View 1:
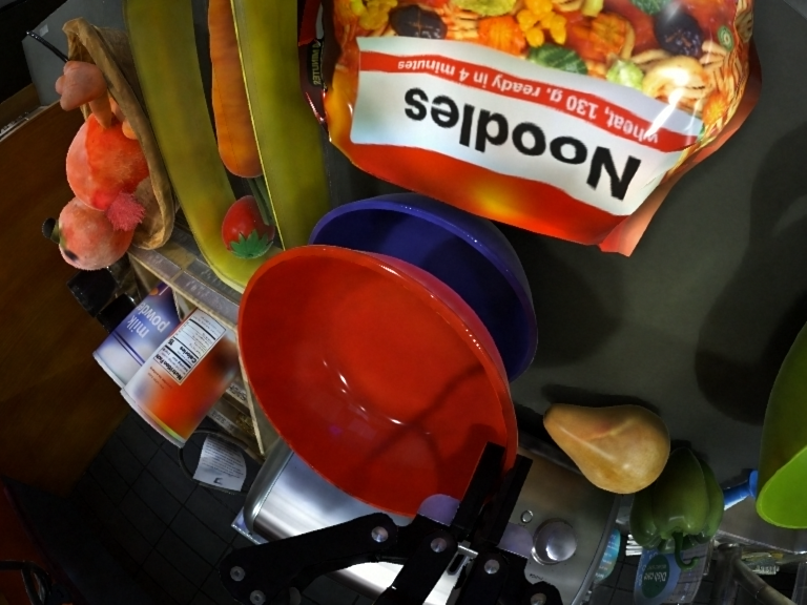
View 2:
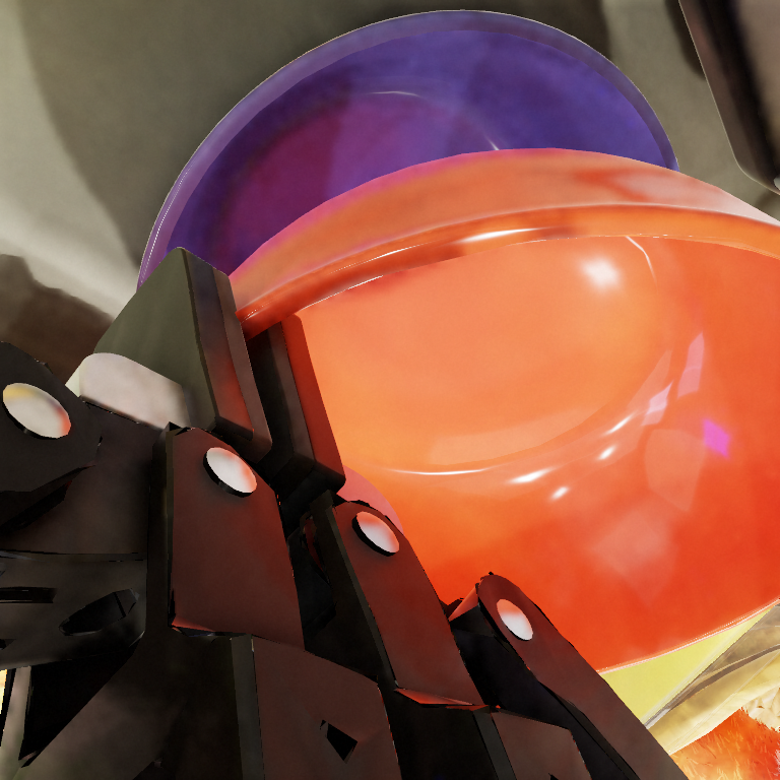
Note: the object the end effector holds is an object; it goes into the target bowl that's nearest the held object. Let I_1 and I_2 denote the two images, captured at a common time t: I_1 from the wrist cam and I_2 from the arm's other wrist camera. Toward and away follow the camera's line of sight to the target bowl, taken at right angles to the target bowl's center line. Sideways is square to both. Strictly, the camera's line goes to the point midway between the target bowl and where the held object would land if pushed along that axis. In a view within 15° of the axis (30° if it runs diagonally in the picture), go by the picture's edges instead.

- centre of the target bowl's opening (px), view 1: (409, 316)
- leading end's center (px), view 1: (401, 356)
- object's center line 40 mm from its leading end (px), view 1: (357, 401)
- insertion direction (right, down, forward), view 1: [0.46, -0.67, 0.58]
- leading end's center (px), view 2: (470, 348)
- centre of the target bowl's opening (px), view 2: (438, 330)
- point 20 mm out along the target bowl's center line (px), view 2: (472, 370)
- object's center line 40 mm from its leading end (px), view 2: (505, 506)
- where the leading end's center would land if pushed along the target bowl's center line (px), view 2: (429, 302)
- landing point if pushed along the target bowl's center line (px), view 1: (420, 325)
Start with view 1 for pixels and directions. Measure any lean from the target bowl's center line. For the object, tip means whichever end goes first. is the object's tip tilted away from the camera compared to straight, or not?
yes
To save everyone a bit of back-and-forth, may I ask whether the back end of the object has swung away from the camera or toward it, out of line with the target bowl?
Toward
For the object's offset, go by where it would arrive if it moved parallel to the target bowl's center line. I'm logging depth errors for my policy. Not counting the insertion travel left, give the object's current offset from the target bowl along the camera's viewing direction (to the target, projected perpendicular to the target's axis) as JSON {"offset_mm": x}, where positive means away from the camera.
{"offset_mm": 1.3}
